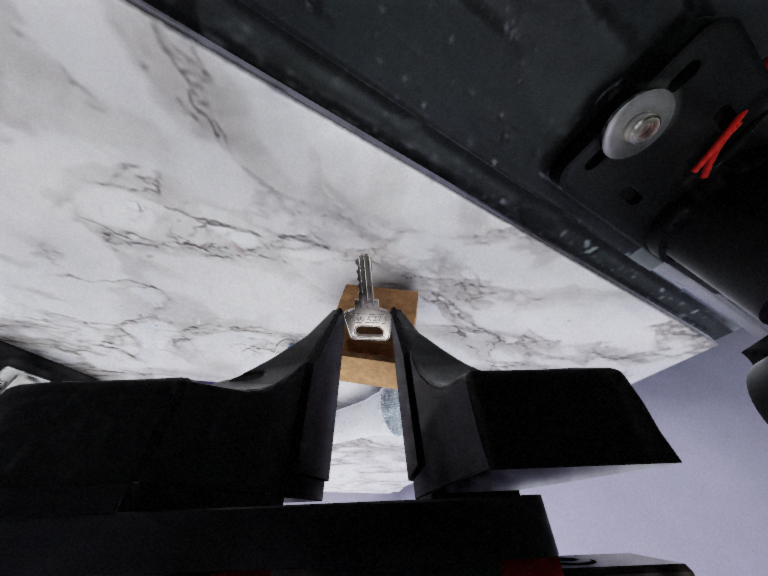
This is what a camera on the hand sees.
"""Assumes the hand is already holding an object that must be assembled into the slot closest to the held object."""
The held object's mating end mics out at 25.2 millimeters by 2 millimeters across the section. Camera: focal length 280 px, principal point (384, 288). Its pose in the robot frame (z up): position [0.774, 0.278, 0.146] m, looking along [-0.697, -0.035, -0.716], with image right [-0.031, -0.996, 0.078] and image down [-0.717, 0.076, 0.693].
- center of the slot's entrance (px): (370, 348)
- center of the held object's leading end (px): (370, 339)
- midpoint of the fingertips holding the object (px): (367, 306)
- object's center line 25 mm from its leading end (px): (366, 301)
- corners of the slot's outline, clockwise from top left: (346, 338), (399, 345), (397, 358), (342, 350)
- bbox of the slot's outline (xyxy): [342, 338, 399, 358]
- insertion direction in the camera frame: [0.03, 0.72, 0.70]
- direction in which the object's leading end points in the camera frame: [0.04, 0.85, 0.53]

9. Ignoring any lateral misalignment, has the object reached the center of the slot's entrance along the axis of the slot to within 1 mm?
no
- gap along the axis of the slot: 7.8 mm
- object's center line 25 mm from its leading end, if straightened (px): (366, 309)
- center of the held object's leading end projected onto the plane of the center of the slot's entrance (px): (370, 347)

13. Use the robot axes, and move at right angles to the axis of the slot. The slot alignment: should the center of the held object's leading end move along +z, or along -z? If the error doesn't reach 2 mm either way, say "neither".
neither

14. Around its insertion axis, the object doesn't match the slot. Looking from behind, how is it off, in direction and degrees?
Counter-clockwise by 5°

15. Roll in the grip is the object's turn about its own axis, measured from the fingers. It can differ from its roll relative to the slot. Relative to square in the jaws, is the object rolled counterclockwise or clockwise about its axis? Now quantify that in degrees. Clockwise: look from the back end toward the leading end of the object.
7° clockwise

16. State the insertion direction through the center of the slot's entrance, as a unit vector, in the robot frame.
[-1.00, 0.00, 0.00]

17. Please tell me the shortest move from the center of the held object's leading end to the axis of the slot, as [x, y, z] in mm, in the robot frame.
[0.0, 0.1, 0.5]

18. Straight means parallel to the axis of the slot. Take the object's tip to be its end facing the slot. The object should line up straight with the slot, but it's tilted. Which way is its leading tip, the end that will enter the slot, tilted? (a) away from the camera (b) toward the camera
b

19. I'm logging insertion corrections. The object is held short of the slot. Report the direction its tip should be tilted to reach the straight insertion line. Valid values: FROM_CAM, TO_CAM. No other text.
FROM_CAM

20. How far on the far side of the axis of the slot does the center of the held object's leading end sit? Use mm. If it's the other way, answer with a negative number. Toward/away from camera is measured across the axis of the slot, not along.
+0.5

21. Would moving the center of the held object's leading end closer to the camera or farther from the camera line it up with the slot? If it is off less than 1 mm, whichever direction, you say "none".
none
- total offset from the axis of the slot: 0.5 mm
